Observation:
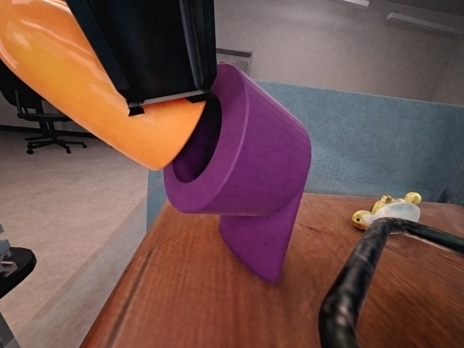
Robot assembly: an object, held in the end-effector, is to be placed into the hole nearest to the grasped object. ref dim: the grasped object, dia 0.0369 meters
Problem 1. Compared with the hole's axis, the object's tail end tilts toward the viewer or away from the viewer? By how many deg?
Away, 5 degrees
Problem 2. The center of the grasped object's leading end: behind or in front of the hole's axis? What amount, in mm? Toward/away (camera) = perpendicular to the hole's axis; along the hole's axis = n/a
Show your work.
Leading end at [180, 127], hole at [192, 137]
Gap along the axis ≈ 6.5 mm
Pushed straight in, it lands at [195, 133]
Its miss has a component of 1.7 px toward the viewer
Scale that way ≈ 1.09 px/mm
Offset = 1.7 / 1.09 = 1.6 mm
Final answer: In front, 1.6 mm
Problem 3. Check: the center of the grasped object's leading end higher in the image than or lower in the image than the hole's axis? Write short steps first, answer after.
Leading end at [180, 127], hole at [192, 137]
Gap along the axis ≈ 6.5 mm
Pushed straight in, it lands at [195, 133]
Its miss has a component of 5.0 px toward the top of the picture
Scale that way ≈ 2.51 px/mm
Offset = 5.0 / 2.51 = 2.0 mm
Final answer: Higher
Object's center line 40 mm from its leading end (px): [23, 30]
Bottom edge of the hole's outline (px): [178, 180]
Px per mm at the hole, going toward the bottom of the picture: 2.5
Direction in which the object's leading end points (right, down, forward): [0.70, 0.38, 0.61]
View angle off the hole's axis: 65 degrees
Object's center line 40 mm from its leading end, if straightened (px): [6, 57]
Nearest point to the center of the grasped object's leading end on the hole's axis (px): [177, 132]
